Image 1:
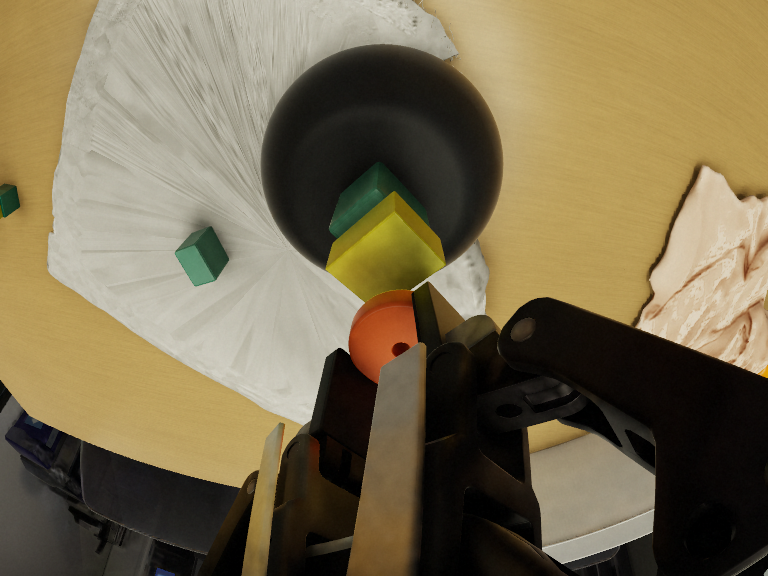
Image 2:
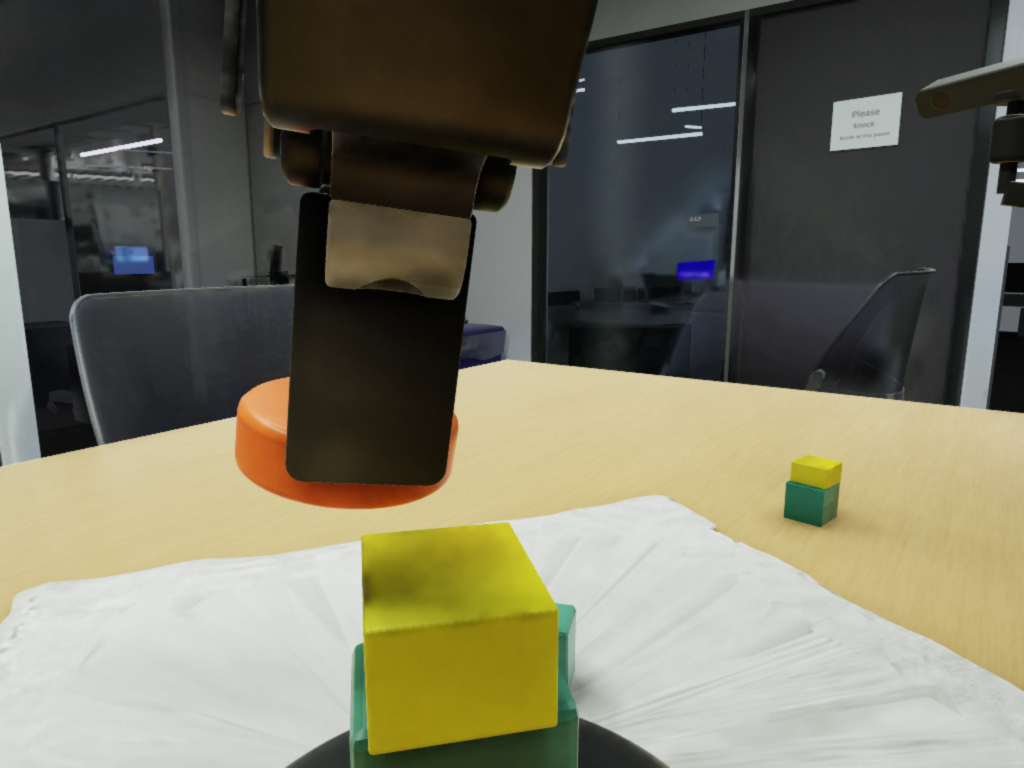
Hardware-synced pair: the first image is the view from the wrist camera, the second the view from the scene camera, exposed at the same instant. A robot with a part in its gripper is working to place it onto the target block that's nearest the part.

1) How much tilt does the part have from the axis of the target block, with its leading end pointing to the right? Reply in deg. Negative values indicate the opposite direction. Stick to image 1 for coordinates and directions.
0
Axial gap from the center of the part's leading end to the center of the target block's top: 17 mm
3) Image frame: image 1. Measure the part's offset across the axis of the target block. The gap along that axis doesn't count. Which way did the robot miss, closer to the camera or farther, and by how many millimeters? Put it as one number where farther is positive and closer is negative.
+17 mm
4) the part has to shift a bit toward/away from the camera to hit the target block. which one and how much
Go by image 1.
toward, 17 mm
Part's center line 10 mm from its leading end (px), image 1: (401, 348)
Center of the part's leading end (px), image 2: (347, 463)
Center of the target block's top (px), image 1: (385, 267)
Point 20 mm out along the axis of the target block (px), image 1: (384, 300)
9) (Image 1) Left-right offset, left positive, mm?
-6 mm
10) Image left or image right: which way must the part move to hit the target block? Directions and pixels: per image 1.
Image left
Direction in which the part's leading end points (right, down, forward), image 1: [0.03, -0.44, 0.90]
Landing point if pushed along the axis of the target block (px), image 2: (351, 558)
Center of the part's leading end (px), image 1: (400, 332)
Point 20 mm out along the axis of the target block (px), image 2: (446, 454)
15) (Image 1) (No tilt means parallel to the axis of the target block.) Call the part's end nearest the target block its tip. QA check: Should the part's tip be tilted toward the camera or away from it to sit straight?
The tip should be tilted 10° toward the camera.
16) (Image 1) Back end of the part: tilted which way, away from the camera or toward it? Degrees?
Toward the camera, 10°
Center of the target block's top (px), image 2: (448, 566)
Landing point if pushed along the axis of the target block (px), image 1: (400, 302)
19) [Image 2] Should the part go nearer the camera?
Yes
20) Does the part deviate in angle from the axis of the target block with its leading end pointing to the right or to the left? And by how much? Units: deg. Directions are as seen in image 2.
Left, 8 degrees
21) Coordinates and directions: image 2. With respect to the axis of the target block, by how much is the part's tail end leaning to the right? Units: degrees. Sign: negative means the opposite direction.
8
